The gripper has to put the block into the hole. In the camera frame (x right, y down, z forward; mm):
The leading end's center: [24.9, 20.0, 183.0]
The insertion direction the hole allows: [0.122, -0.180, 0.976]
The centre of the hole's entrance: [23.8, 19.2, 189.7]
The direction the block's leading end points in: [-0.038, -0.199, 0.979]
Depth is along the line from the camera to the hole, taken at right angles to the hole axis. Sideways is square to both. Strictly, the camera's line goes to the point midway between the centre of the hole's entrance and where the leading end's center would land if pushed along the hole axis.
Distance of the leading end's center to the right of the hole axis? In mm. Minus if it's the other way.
2

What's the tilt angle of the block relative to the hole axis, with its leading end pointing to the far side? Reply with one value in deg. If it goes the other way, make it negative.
-1.5

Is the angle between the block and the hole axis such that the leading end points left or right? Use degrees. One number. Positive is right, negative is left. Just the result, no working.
-9.1

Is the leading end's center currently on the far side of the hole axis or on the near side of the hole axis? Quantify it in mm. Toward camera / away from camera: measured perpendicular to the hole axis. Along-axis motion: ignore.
0 mm
